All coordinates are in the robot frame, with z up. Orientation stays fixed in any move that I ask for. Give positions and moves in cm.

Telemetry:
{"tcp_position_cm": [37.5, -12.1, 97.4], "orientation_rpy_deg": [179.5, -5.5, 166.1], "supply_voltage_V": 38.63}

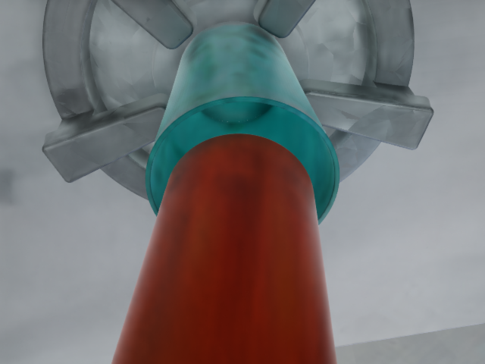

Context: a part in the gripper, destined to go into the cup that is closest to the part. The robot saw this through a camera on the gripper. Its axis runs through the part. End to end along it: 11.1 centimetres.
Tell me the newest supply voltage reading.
38.63 V
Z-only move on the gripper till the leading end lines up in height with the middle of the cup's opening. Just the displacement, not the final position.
[0.0, 0.0, -0.5]
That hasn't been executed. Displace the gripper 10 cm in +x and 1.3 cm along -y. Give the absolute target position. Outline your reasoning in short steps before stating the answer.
Now at [37.5, -12.1, 97.4]
Move by [10.0, -1.3, 0.0]
x: 37.5 + 10.0 = 47.5
y: -12.1 - 1.3 = -13.4
z: 97.4 + 0.0 = 97.4
=> [47.5, -13.4, 97.4]
